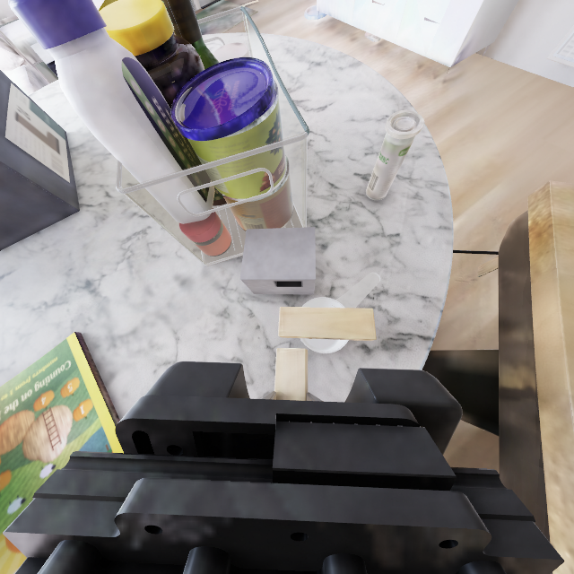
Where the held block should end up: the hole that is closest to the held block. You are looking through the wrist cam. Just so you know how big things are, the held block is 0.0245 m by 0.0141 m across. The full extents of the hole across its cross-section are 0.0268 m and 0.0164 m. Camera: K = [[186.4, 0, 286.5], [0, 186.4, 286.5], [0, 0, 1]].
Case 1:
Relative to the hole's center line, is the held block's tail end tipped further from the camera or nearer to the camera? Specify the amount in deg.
nearer, 1°
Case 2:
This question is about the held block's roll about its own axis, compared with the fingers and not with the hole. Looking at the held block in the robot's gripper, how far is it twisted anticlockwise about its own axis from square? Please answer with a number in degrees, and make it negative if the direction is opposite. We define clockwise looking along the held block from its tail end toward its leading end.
+12
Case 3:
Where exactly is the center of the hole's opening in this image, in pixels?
(288, 284)
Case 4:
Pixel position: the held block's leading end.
(292, 348)
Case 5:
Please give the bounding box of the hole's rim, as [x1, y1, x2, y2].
[274, 281, 301, 286]
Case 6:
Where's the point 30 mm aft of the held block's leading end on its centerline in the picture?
(291, 388)
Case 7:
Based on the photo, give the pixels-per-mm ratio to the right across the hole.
1.0
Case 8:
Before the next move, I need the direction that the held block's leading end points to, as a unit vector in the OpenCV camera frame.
[0.03, -0.93, 0.35]
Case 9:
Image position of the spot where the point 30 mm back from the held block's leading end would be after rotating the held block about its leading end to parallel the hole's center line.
(291, 388)
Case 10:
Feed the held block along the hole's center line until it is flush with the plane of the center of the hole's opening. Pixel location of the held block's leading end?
(294, 279)
